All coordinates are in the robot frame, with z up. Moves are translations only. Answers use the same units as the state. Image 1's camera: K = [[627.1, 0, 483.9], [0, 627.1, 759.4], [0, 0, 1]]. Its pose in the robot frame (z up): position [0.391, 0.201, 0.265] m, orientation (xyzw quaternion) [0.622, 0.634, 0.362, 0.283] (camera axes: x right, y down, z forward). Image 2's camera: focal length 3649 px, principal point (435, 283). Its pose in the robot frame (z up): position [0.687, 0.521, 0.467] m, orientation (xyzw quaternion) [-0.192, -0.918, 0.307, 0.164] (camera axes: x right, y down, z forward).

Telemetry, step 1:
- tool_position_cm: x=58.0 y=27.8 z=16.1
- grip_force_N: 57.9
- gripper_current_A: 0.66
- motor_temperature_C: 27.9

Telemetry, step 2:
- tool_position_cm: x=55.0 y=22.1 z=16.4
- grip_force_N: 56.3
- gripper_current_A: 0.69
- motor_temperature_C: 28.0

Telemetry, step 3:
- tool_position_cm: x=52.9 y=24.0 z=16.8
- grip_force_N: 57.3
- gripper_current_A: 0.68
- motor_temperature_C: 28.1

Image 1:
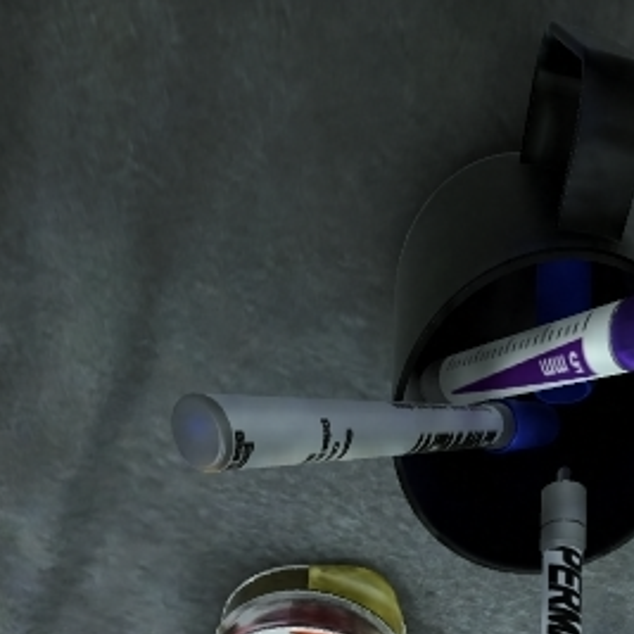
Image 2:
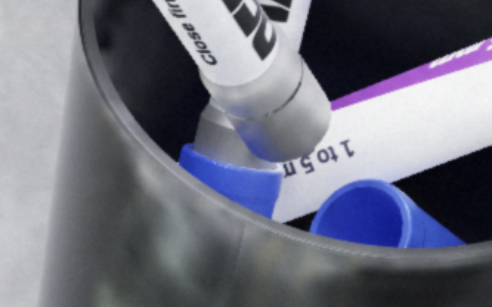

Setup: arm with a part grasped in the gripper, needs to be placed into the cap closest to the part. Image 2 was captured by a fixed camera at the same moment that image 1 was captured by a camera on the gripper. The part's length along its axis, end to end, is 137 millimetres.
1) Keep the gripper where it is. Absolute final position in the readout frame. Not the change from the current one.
x=52.9 y=24.0 z=16.8
